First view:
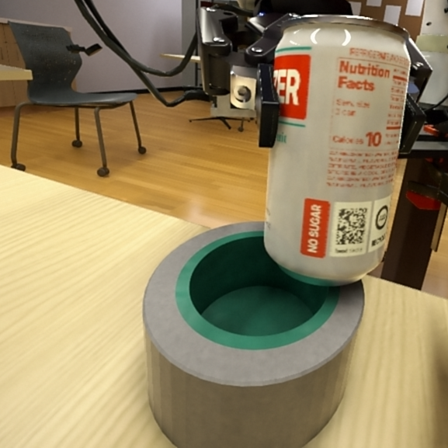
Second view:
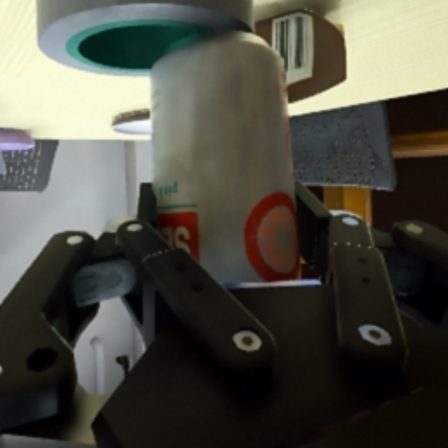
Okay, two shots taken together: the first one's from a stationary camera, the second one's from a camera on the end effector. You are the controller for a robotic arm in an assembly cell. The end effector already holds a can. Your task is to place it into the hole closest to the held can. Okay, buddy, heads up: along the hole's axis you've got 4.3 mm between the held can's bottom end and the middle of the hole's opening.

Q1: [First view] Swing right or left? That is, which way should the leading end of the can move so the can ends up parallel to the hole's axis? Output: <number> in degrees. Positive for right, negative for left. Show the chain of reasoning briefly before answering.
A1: Leading end at (322, 257)
50 mm back along its center line: (332, 157)
If it were straight, that would be at (337, 161)
The difference has a component of 5.0 px left
At about 2.21 px/mm, that's 5.0 / 2.21 = 2.3 mm
Its tail end leans asin(2.3 / 50) = 3° that way, so its leading end points right
Answer: -3
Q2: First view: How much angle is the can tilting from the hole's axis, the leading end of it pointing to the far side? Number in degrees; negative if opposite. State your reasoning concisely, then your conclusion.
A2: Leading end at (322, 257)
50 mm back along its center line: (332, 157)
If it were straight, that would be at (337, 161)
The difference has a component of 4.7 px to the far side
At about 0.73 px/mm, that's 4.7 / 0.73 = 6.4 mm
Its tail end leans asin(6.4 / 50) = 7° that way, so its leading end points to the near side
Answer: -7
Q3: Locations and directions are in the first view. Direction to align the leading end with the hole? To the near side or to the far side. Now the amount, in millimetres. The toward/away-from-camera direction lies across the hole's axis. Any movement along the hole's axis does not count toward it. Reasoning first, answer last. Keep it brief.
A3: The first view: leading end at (322, 257), hole at (262, 275)
The second view: leading end at (214, 55), hole at (148, 51)
Let g be the gap along the axis, d the offset away from the first view's camera, and s the offset to the right in the first view
s ≈ 27.0 mm
In the first view it looks 8.8 mm out along the axis: 0.76 g + 0.65 d - 0.08 s = 8.8
In the second view it looks 2.6 mm out along the axis: 0.95 g - 0.29 d + 0.07 s = 2.6
Solving: g = 4.3 mm, d = 11.8 mm
Answer: near side, 11.8 mm
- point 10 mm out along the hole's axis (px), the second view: (148, 73)
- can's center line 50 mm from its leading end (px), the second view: (220, 169)
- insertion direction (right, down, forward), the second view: [-0.04, -1.00, 0.00]
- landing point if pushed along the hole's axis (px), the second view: (214, 45)
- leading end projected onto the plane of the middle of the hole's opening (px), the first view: (321, 264)
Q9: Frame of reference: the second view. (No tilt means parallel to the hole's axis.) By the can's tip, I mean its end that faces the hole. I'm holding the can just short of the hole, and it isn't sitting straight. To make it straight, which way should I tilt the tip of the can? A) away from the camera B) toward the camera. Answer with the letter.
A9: B
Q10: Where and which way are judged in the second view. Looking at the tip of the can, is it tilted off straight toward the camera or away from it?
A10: Away
